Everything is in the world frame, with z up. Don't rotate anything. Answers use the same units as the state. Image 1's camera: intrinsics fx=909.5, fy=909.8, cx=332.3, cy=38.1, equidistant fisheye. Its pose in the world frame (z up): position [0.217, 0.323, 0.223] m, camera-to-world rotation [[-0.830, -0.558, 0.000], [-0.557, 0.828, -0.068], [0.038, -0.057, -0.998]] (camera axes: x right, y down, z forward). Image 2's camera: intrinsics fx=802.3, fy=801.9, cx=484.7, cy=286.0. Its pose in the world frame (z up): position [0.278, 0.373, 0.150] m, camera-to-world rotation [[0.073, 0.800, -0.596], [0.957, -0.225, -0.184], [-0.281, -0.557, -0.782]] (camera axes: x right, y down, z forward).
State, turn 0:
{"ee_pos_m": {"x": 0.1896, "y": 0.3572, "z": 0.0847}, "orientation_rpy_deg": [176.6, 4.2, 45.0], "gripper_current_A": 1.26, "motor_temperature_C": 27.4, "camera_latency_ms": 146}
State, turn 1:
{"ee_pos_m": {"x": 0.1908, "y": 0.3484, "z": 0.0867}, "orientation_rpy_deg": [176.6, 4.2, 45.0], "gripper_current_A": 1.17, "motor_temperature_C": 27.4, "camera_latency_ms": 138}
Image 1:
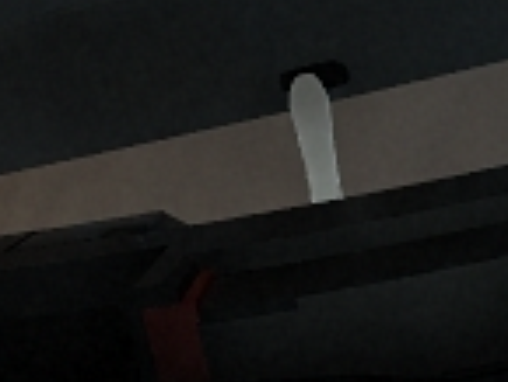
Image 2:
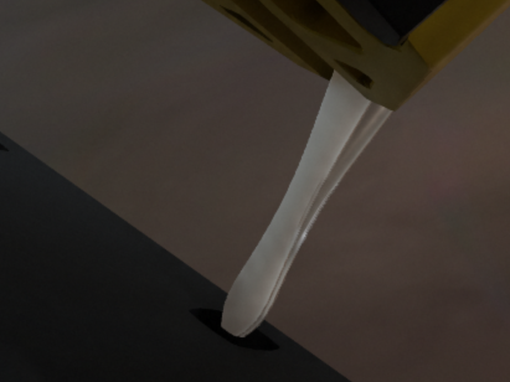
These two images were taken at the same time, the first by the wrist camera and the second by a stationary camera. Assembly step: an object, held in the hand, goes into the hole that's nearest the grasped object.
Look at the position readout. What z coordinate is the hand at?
0.0867

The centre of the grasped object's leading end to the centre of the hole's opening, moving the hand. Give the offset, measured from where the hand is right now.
{"x": -0.0016, "y": -0.0007, "z": -0.0015}

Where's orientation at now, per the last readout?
[176.6, 4.2, 45.0]
